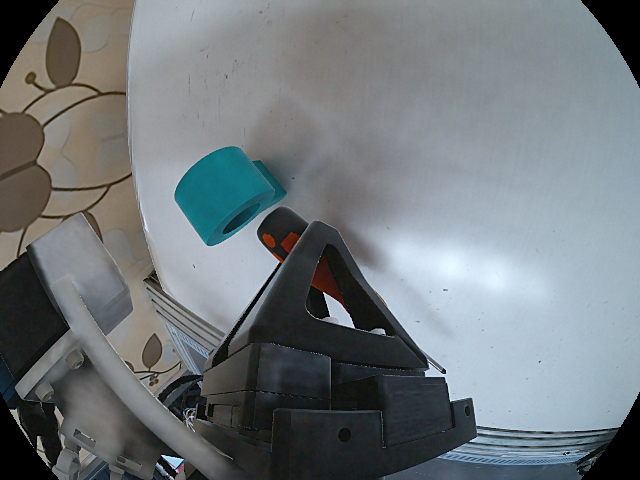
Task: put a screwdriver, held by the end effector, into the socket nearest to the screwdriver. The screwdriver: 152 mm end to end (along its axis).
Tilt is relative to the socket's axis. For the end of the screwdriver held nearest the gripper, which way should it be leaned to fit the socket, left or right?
left
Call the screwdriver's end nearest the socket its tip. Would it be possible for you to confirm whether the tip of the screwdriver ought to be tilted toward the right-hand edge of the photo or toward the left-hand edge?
It ought to be tilted toward the right-hand edge.
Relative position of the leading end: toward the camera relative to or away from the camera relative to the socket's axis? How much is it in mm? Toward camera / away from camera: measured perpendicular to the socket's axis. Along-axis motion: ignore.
Can't tell exactly from this view: probably between 11.0 mm toward and 0.0 mm. A closer look or another angle would help.
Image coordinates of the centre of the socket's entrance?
(241, 218)
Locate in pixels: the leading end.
(266, 216)
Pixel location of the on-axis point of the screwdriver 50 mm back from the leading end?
(338, 281)
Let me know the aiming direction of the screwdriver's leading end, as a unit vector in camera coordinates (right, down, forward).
[-0.74, -0.67, -0.06]
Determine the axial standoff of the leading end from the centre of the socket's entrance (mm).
8.5 mm
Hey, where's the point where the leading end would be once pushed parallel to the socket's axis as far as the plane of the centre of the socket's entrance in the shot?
(256, 204)
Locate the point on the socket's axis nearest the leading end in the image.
(251, 231)
